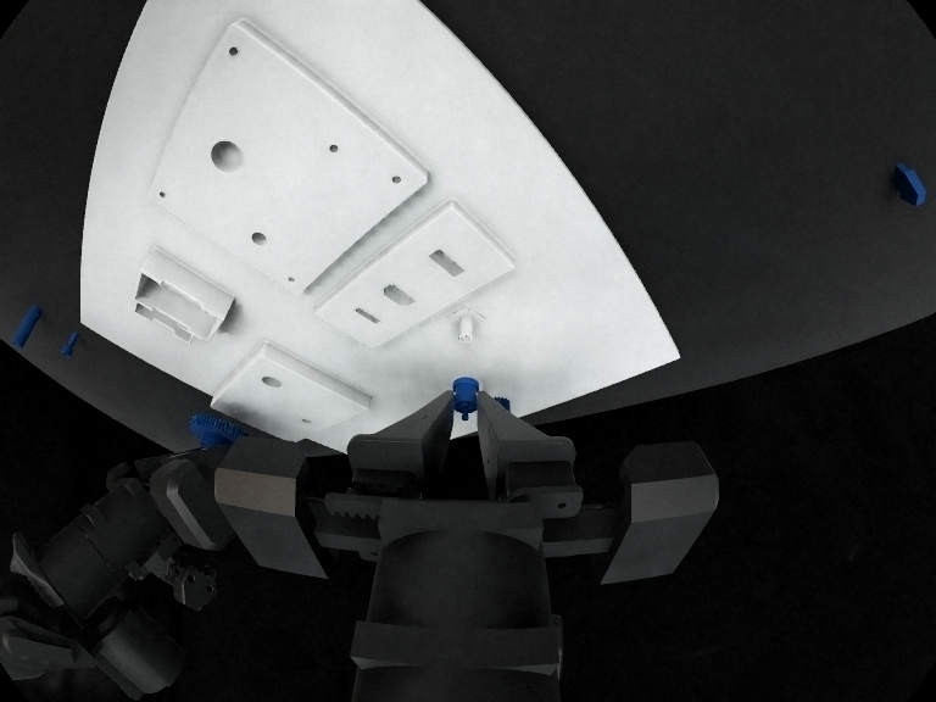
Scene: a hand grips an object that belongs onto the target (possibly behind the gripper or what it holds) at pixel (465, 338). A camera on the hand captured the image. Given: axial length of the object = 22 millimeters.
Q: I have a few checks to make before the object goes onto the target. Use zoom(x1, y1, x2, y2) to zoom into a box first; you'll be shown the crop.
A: zoom(390, 310, 520, 440)
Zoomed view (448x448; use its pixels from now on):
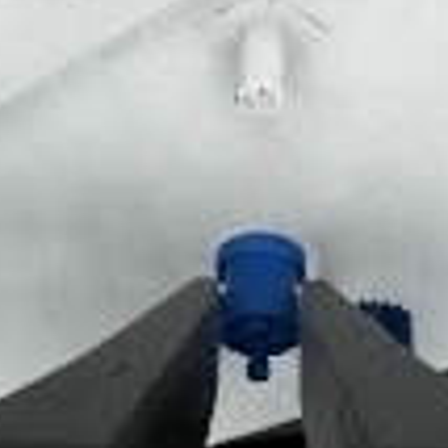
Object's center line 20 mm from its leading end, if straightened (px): (258, 369)
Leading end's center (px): (261, 256)
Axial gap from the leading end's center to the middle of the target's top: 31 mm
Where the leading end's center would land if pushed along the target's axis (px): (264, 101)
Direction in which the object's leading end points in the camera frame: [0.02, -0.78, 0.62]
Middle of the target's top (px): (260, 100)
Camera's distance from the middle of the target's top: 22.9 cm
